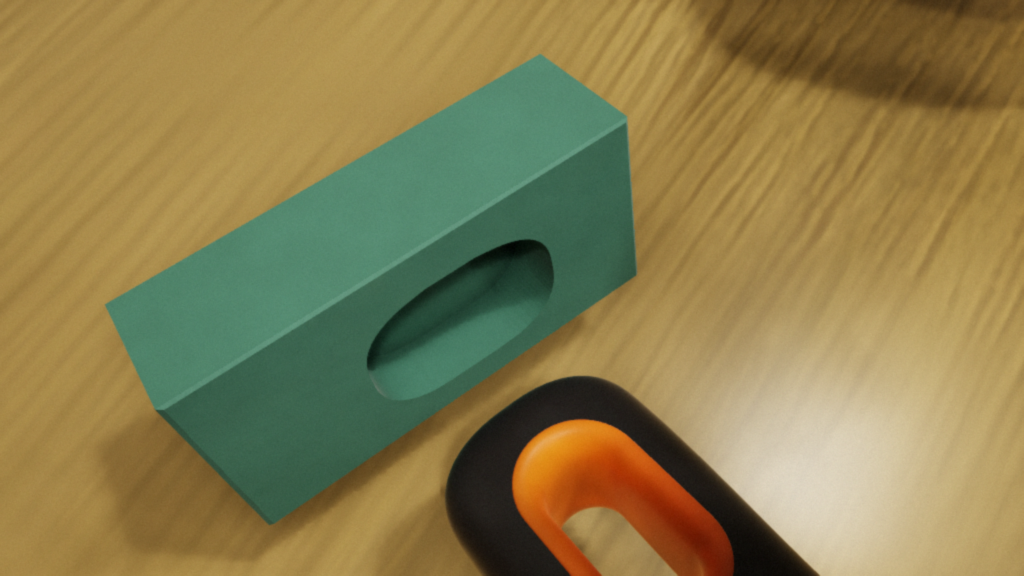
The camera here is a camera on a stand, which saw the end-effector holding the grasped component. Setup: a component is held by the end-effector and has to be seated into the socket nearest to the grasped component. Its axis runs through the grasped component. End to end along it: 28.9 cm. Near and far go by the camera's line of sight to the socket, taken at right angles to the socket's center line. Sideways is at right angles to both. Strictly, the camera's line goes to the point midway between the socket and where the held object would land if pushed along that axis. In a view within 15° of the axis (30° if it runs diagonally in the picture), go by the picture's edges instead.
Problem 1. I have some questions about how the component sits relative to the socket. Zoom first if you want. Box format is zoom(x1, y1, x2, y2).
zoom(270, 86, 760, 576)
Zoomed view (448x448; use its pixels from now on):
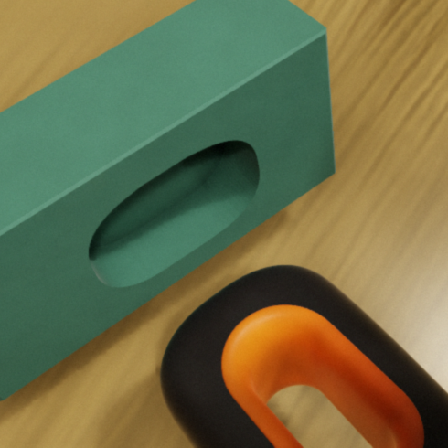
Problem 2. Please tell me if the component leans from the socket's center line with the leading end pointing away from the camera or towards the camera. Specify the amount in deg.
Away, 1°
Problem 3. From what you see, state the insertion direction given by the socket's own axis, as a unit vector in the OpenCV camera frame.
[-0.57, -0.59, 0.58]
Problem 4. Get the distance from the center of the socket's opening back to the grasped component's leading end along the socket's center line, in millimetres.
16.2 mm
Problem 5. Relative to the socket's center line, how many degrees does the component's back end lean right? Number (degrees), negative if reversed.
1
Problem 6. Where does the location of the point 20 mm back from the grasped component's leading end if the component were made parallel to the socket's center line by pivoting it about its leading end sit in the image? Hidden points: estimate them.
(286, 389)
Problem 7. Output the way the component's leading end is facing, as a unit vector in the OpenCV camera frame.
[-0.58, -0.57, 0.59]
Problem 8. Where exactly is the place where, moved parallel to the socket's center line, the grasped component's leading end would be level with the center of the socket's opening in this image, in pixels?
(174, 255)
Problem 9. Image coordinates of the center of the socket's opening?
(178, 214)
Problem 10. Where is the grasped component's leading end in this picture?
(220, 310)
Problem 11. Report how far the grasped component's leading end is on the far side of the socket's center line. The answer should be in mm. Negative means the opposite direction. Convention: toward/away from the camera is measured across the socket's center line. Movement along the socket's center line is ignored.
9.7
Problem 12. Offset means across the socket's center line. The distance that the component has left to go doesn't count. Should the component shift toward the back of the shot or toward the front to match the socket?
Toward the front
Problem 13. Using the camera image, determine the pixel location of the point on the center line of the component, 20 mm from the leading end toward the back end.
(287, 388)
